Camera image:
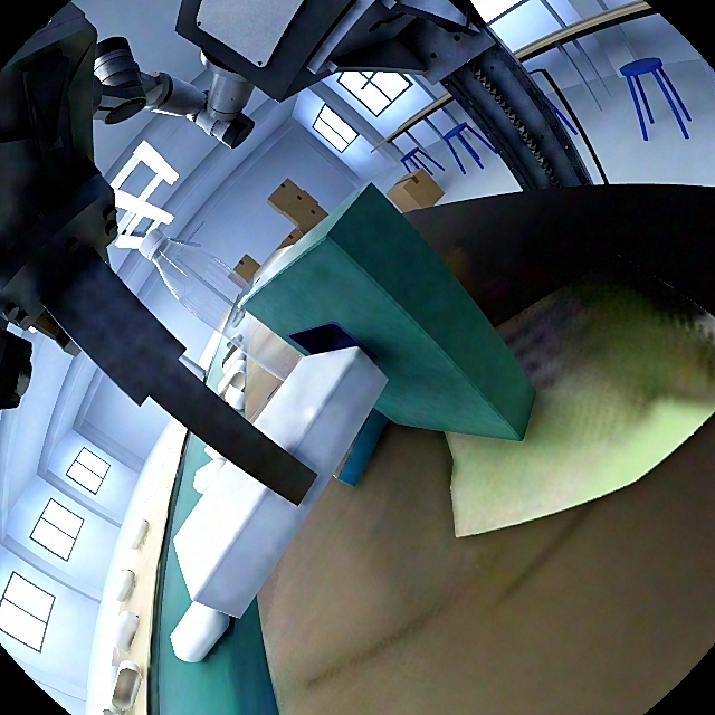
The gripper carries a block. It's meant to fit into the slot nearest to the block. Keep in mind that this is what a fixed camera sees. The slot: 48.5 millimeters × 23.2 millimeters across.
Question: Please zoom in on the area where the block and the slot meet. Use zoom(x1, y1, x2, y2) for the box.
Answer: zoom(160, 270, 510, 620)
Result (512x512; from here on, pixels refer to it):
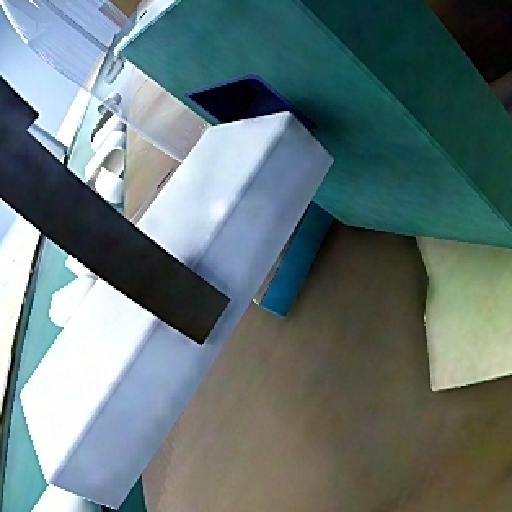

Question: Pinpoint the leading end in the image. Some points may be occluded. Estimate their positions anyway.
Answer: [266, 138]

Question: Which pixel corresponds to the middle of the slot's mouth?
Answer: [242, 109]

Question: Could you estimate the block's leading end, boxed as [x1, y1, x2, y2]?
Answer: [209, 106, 336, 162]

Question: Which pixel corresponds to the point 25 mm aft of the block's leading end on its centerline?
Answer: [220, 207]

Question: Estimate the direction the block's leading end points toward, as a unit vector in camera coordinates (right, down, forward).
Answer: [0.49, -0.74, 0.47]

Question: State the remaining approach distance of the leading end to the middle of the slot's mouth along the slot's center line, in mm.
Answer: 8 mm

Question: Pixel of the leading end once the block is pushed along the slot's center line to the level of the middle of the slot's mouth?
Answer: [279, 116]

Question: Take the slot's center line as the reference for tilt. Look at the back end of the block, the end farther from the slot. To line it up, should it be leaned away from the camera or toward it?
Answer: Away

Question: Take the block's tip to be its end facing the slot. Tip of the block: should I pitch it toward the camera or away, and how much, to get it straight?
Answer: Toward, 7°

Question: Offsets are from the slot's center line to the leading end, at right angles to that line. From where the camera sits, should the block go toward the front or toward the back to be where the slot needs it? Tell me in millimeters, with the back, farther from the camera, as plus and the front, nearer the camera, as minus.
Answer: +11 mm

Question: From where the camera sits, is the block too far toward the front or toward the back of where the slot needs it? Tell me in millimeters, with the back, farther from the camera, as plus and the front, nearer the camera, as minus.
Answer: -11 mm

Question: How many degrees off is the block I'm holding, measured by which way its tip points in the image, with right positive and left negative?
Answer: 5°

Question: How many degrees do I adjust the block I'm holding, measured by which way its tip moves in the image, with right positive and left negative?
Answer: -5°
